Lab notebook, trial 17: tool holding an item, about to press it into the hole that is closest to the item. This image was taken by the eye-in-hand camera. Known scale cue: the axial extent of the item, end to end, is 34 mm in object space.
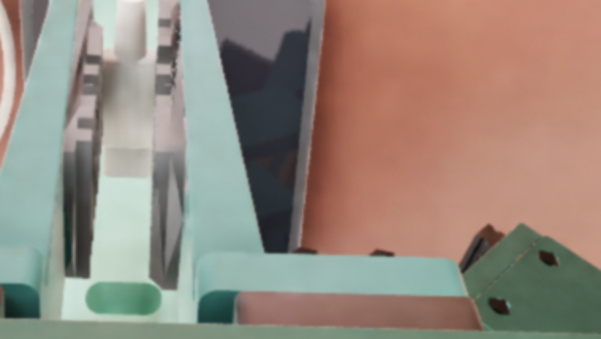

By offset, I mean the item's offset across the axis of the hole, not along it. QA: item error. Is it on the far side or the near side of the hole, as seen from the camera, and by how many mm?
Far side, 9 mm
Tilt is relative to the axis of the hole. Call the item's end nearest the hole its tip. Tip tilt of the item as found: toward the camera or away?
As found, the tip is tilted 3° toward the camera.
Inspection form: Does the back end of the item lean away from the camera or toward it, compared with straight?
The back end leans 3° away from the camera.
